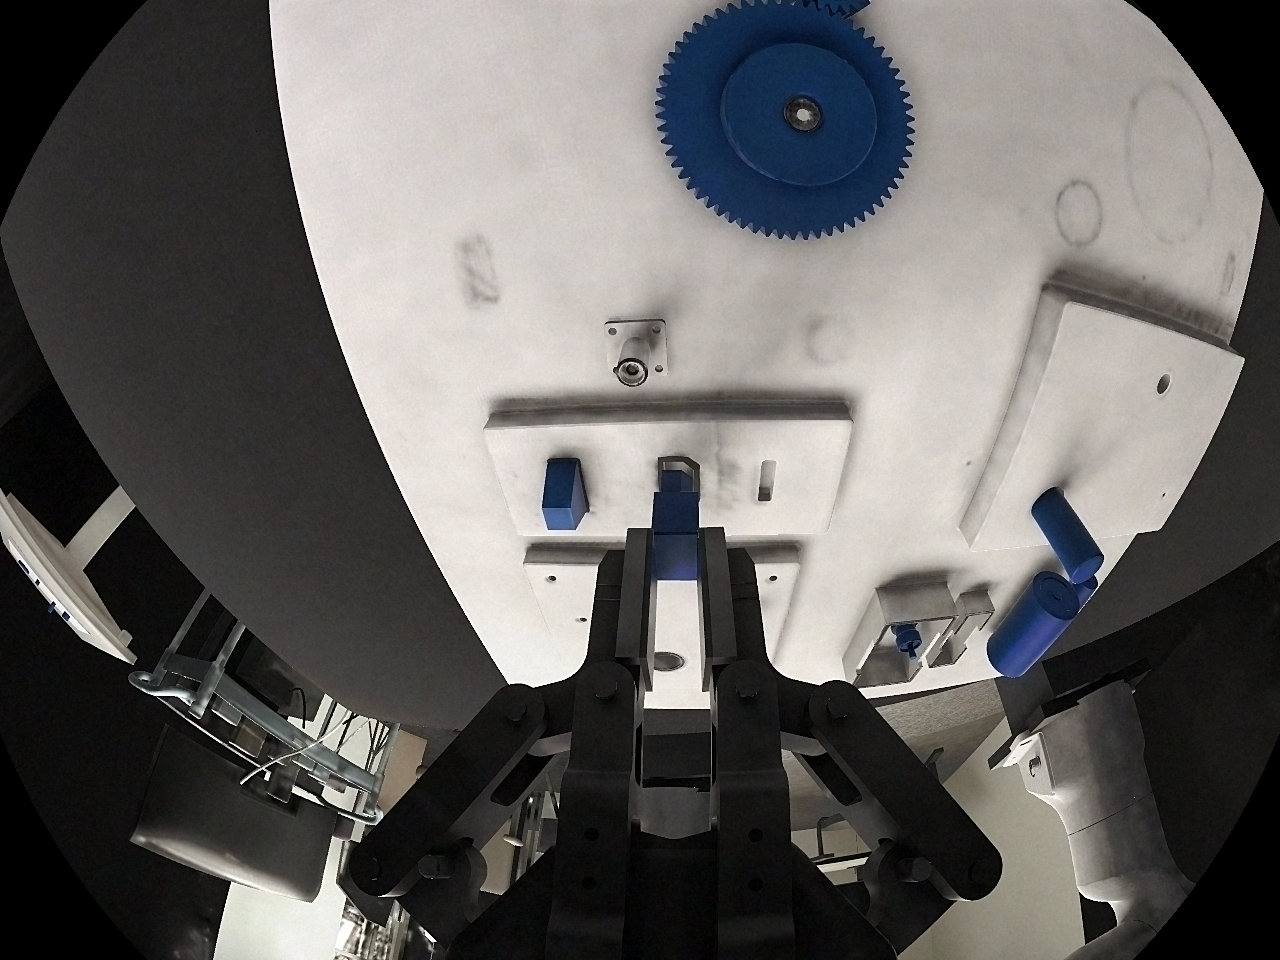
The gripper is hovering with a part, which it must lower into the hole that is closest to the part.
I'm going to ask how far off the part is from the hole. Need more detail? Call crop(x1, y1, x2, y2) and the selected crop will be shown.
crop(600, 410, 800, 610)
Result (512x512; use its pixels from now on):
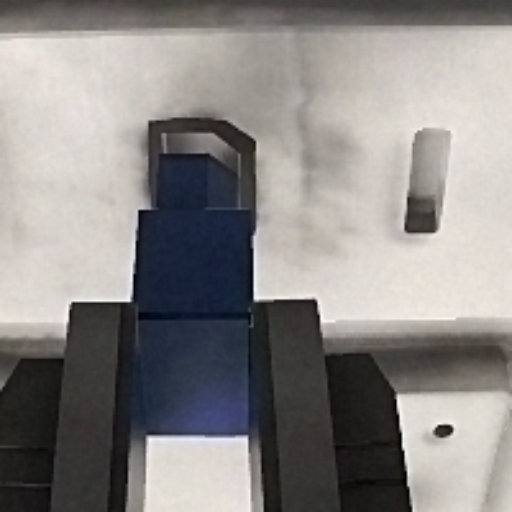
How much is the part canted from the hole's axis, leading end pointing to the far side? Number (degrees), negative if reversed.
-4
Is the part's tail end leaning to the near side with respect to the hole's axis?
No
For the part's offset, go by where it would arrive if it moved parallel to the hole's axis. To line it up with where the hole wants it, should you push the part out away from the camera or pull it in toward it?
Push out
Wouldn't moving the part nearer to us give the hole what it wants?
No
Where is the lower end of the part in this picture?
(199, 208)
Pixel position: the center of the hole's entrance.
(202, 189)
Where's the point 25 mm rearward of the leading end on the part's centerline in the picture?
(195, 377)
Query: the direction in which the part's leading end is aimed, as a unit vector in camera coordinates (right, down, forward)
[0.08, -0.68, 0.73]
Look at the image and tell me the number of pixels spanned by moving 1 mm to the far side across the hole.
6.0
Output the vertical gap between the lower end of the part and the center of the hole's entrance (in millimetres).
10 mm
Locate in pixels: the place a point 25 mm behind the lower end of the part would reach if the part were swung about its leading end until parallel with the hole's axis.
(197, 367)
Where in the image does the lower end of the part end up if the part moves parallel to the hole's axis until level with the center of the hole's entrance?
(200, 156)
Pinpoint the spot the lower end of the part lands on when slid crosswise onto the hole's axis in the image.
(201, 242)
